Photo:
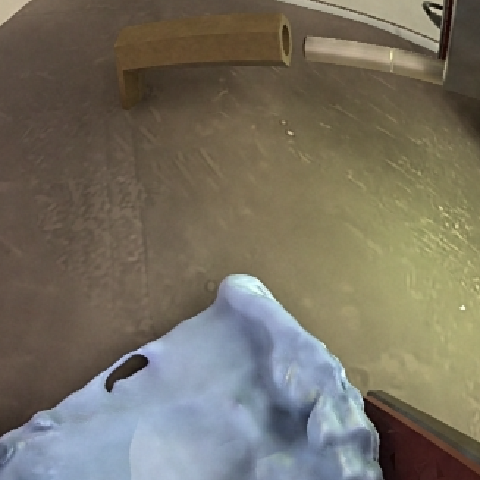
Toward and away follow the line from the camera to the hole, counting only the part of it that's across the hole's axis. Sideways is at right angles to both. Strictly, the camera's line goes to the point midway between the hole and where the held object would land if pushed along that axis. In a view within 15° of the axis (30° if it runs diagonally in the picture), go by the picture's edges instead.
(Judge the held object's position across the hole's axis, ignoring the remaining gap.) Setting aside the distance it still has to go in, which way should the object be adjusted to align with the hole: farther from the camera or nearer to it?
Nearer

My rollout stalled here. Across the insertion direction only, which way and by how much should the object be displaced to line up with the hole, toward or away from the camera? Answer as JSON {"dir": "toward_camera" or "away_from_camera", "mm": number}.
{"dir": "toward_camera", "mm": 6}

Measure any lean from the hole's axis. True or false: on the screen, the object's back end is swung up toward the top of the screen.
False

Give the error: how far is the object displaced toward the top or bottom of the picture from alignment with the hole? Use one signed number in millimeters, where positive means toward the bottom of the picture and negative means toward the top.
+2 mm
